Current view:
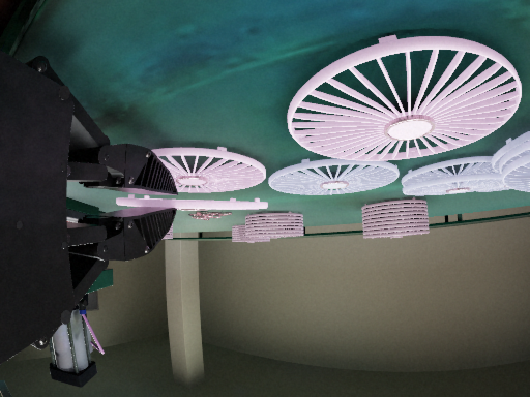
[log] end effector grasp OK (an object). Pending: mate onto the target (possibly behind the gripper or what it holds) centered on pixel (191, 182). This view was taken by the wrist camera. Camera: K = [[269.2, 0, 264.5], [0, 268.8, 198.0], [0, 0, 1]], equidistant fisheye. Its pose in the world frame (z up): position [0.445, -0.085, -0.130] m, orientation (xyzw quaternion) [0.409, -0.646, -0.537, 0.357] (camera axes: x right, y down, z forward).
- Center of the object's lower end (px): (192, 196)
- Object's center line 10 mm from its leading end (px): (191, 207)
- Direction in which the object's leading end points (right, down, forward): [0.03, -1.00, 0.01]
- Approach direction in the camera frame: [-0.02, -0.99, 0.17]
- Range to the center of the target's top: 26.0 cm
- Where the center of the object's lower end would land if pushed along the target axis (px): (192, 182)
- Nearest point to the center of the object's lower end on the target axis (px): (191, 197)

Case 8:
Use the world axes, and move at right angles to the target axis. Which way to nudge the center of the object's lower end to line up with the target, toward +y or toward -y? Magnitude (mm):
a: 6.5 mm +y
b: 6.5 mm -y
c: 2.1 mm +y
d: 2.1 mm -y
c

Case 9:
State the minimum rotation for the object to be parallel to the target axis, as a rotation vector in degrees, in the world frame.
[6, 7, 0]

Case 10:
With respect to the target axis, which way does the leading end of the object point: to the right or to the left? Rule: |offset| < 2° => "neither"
neither

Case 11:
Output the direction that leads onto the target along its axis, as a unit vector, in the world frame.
[0.00, 0.00, -1.00]

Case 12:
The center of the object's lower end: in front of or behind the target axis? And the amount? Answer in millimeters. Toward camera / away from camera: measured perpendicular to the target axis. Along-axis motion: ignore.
Unclear from this view: somewhere between 17.0 mm in front and 2.0 mm behind. A closer look or another angle would help.

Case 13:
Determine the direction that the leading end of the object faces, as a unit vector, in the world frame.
[0.13, -0.11, -0.99]

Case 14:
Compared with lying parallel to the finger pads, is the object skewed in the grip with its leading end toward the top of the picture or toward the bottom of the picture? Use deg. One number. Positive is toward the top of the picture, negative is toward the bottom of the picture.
89

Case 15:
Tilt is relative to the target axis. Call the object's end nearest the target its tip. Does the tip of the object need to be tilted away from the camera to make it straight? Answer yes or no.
yes

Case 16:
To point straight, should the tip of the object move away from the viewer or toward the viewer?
away
